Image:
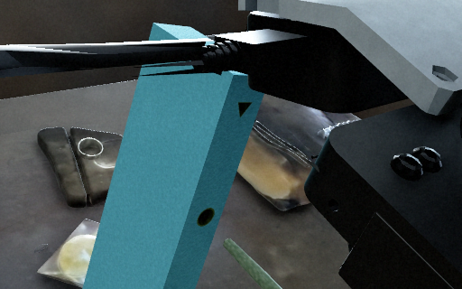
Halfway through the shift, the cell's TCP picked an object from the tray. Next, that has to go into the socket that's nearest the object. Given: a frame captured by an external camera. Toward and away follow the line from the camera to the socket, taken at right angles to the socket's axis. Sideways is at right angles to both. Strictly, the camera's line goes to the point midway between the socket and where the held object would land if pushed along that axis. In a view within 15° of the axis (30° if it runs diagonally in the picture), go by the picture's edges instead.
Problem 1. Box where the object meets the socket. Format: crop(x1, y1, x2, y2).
crop(190, 180, 290, 280)
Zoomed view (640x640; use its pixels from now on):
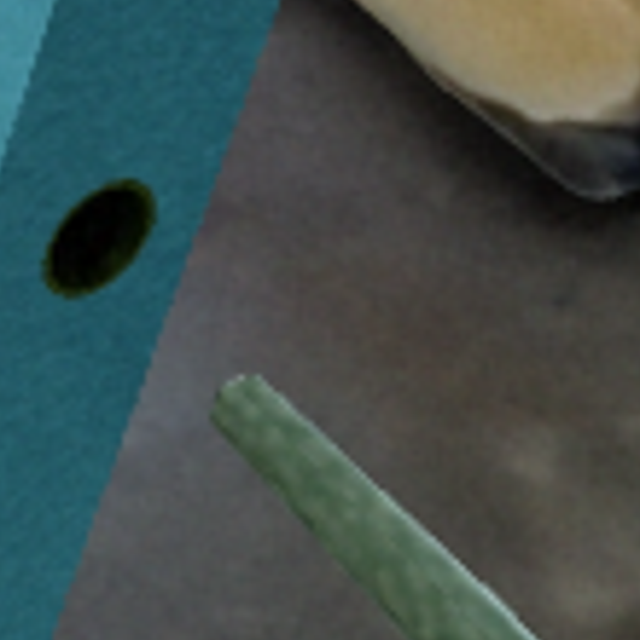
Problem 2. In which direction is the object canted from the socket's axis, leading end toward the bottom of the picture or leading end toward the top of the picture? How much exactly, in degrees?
up, 3°
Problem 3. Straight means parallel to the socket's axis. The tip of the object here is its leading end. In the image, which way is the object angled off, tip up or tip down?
Tip up
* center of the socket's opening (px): (99, 238)
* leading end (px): (227, 392)
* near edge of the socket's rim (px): (72, 214)
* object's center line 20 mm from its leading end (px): (444, 612)
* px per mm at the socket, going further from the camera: 9.5
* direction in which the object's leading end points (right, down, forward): [-0.61, -0.52, 0.60]
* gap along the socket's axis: 1.34 cm
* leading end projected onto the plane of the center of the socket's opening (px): (90, 267)
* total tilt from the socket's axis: 3°
